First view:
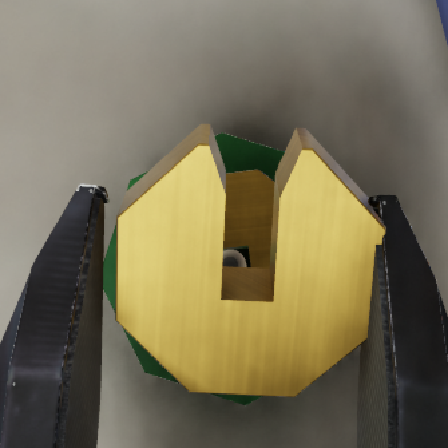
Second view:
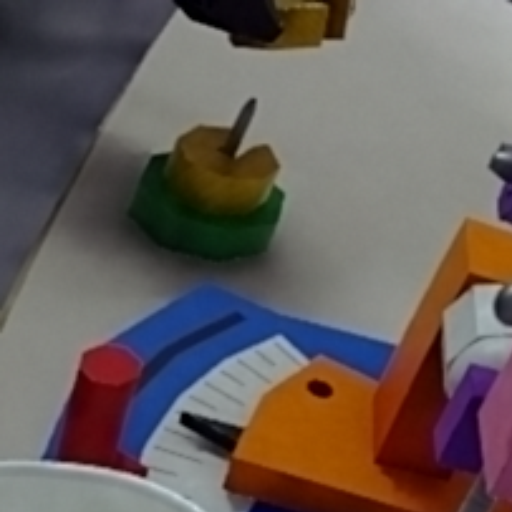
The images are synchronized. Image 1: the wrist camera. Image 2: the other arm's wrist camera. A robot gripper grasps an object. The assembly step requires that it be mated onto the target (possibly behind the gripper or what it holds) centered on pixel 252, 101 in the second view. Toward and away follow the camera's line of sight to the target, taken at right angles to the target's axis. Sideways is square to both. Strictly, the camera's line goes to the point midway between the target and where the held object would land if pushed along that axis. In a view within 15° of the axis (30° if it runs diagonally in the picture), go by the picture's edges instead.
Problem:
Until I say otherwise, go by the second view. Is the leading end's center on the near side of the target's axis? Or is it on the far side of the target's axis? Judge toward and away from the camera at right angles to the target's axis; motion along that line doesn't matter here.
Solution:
Near side
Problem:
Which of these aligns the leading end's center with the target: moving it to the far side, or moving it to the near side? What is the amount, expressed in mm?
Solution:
3.8 mm to the far side
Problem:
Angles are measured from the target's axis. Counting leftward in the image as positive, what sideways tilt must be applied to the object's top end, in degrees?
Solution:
-19°
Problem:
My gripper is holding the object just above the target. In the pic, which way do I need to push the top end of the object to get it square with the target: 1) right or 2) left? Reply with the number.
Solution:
1
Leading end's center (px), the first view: [246, 244]
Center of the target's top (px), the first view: [230, 264]
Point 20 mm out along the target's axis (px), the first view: [227, 262]
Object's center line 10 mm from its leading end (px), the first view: [248, 268]
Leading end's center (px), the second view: [285, 39]
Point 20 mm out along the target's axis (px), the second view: [279, 44]
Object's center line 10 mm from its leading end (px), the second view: [291, 7]
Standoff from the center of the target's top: 23.5 mm
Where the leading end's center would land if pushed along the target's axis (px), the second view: [253, 106]
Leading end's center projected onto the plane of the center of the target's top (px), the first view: [247, 249]
